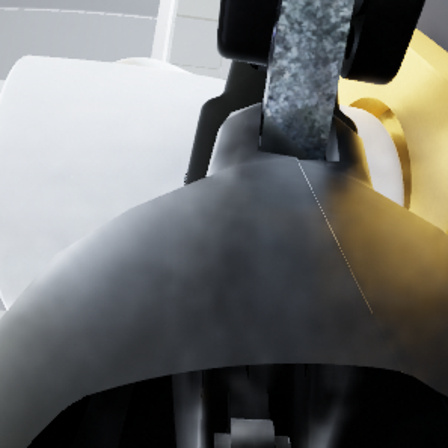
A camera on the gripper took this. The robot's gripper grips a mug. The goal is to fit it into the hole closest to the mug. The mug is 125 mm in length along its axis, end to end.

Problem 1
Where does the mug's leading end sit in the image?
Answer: (352, 195)

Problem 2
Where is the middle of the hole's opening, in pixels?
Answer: (356, 187)

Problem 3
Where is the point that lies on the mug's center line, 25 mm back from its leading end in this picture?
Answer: (296, 194)

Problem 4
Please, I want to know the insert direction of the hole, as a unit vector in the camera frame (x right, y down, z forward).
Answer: [0.90, 0.04, 0.43]

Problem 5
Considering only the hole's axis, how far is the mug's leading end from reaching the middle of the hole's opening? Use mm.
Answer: 2.3 mm

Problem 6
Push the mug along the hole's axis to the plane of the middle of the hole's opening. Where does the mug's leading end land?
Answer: (357, 196)

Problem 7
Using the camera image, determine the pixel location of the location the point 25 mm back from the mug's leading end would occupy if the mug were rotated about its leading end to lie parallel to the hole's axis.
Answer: (294, 192)

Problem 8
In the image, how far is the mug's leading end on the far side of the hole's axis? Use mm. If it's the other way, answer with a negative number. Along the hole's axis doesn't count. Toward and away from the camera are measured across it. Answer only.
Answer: -1.3

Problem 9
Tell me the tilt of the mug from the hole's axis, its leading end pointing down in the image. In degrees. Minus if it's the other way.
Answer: -1

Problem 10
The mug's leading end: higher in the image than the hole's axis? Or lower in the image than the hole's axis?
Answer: lower

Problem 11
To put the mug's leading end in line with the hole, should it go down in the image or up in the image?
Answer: up

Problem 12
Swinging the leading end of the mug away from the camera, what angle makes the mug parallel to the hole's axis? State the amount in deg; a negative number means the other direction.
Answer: -3

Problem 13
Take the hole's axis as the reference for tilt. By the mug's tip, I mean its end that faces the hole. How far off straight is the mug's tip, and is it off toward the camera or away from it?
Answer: 3°, away from the camera
